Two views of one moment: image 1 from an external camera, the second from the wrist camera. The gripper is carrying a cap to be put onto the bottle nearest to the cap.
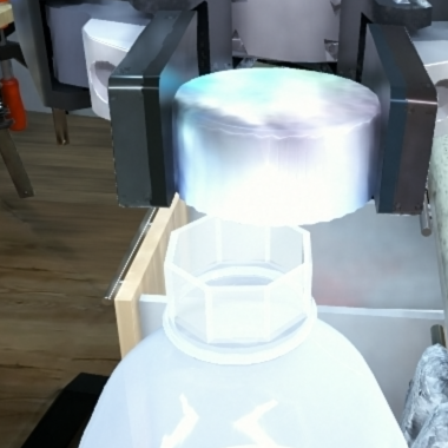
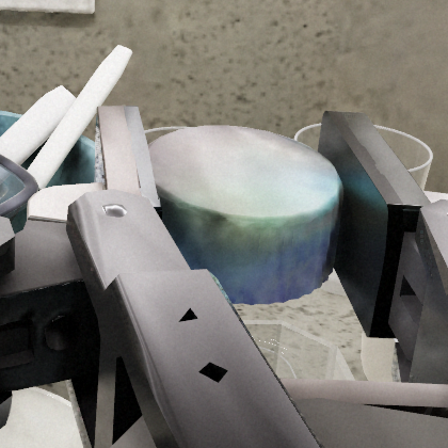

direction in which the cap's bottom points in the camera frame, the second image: [-0.03, 0.92, 0.40]
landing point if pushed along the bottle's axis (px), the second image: (221, 339)
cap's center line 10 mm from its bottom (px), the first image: (278, 124)
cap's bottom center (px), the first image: (277, 180)
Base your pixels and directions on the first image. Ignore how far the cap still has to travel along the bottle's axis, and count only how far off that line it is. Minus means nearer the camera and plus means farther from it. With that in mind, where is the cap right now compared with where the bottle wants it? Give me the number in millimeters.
-7 mm
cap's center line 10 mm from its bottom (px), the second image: (237, 194)
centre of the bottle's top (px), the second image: (269, 364)
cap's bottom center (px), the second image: (231, 245)
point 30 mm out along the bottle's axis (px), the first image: (237, 99)
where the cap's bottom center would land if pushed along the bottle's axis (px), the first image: (276, 270)
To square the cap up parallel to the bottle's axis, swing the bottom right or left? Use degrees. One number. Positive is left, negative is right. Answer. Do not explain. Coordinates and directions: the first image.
0
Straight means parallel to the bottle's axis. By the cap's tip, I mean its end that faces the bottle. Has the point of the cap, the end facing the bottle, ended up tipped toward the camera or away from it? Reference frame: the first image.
Toward the camera
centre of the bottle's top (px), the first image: (240, 248)
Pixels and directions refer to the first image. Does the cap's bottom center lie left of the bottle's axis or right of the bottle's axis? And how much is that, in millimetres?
7 mm right
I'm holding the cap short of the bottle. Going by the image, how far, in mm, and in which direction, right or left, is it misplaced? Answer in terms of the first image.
7 mm, right
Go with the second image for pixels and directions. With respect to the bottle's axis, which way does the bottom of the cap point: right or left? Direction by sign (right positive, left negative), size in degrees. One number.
-1
